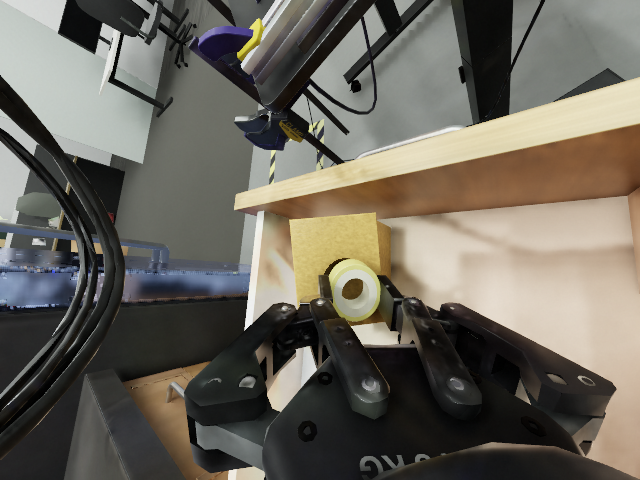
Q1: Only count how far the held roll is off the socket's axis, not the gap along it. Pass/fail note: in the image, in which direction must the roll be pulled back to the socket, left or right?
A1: Left
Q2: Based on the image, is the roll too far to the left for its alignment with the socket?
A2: No
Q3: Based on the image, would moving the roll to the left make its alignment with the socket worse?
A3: No
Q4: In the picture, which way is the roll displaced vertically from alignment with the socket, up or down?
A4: Up
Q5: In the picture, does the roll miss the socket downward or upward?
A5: It misses upward in the picture.
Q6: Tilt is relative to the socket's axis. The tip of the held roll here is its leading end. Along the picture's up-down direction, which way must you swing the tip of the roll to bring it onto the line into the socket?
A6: Downward
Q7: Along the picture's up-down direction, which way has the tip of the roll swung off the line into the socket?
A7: Upward
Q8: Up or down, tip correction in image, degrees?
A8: Down 8.3°
